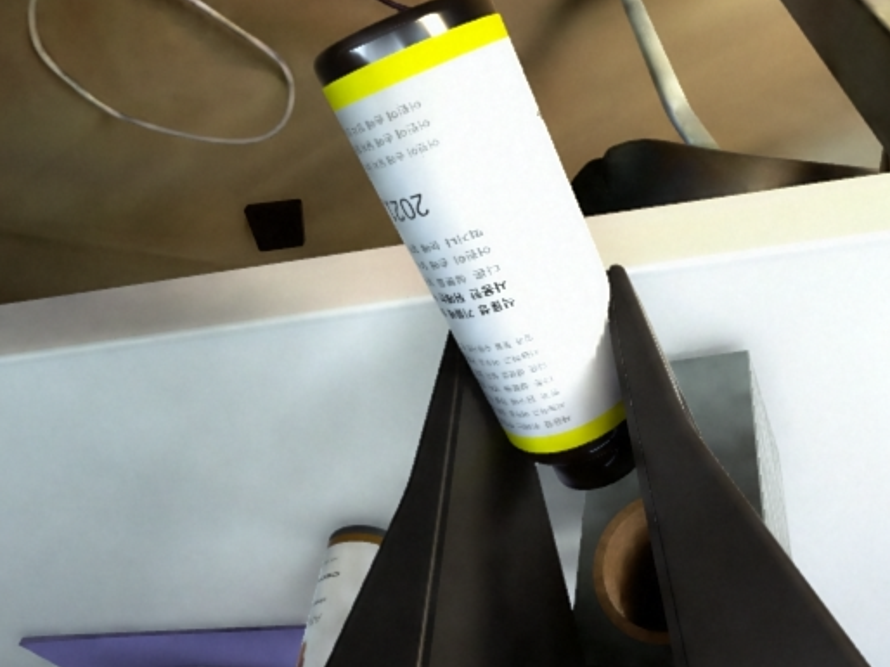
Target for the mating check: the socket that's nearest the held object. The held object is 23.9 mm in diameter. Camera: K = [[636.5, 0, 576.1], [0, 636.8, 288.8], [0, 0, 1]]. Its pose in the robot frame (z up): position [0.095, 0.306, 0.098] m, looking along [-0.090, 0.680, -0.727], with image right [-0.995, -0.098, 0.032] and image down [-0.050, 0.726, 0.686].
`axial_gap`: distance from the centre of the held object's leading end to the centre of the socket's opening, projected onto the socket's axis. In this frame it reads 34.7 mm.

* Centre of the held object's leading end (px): x=601, y=454
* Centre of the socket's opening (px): x=663, y=562
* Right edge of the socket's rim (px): x=726, y=552
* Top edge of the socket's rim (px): x=657, y=502
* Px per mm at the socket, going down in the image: 5.2
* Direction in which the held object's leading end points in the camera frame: [0.37, 0.85, 0.36]
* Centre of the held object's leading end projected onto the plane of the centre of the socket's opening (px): x=659, y=542
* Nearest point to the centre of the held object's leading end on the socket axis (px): x=604, y=476
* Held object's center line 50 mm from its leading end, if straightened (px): x=454, y=231
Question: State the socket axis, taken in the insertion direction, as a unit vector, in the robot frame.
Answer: [-0.45, 0.90, 0.00]
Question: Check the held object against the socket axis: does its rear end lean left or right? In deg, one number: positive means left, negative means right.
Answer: 2
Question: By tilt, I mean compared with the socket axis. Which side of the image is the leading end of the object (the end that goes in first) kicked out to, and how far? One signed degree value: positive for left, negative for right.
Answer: -2°
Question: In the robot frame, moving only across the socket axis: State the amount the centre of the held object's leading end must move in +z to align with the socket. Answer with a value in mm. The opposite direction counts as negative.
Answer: 4.0
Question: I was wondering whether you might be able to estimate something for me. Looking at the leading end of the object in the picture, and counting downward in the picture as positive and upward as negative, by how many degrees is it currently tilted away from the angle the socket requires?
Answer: +19°
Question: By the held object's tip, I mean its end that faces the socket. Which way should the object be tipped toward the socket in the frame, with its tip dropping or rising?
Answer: rising
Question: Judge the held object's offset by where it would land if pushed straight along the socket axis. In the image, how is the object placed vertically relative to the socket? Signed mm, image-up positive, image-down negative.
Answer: +4.0 mm
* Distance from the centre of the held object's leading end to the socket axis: 4.0 mm
